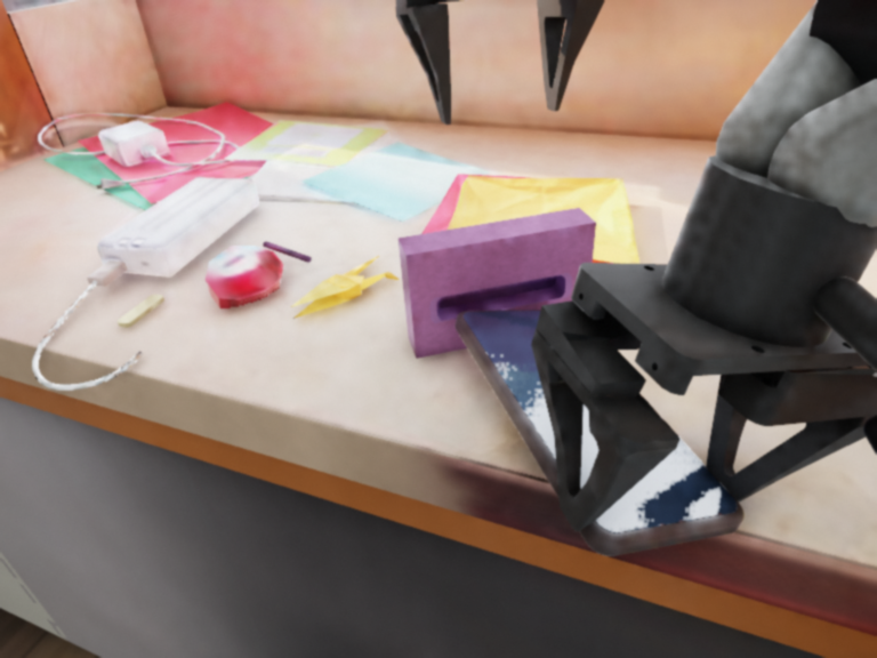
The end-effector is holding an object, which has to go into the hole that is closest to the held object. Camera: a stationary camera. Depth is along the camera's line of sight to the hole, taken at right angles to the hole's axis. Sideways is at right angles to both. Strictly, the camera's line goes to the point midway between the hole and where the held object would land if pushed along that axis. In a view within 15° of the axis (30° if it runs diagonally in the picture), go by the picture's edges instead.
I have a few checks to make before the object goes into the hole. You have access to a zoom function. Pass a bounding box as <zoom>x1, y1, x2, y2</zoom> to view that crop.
<zoom>350, 270, 710, 630</zoom>
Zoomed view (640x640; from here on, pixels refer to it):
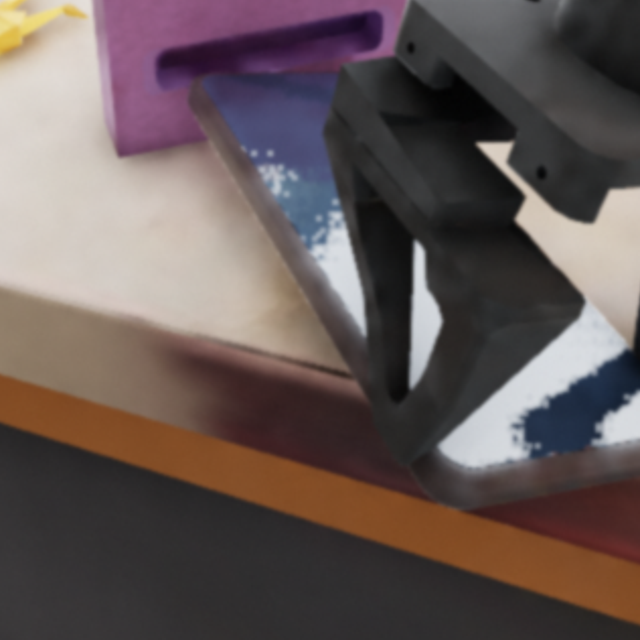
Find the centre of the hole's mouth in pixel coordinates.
(271, 50)
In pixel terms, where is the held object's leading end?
(283, 81)
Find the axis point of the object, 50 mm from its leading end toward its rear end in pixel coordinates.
(347, 165)
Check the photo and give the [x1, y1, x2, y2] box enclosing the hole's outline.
[154, 8, 384, 92]
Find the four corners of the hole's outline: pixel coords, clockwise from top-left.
(154, 51), (384, 8), (381, 48), (156, 92)
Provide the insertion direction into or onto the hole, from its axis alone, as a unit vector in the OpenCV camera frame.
[-0.25, -0.54, 0.80]
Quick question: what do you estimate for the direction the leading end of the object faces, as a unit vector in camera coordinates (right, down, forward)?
[-0.32, -0.55, 0.77]
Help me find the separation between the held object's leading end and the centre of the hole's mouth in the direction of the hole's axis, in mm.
5 mm
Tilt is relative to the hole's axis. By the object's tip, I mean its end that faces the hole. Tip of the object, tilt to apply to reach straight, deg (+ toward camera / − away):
-3°
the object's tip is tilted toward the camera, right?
yes
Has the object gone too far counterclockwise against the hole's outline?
No
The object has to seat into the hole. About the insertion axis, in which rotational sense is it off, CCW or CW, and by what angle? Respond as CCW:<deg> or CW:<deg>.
CW:14
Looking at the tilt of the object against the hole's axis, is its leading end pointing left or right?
Left
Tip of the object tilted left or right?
Left
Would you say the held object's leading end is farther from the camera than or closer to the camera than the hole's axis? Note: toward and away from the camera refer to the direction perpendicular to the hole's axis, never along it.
Farther
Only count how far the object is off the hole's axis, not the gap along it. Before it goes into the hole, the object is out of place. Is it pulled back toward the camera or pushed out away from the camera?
Pushed out
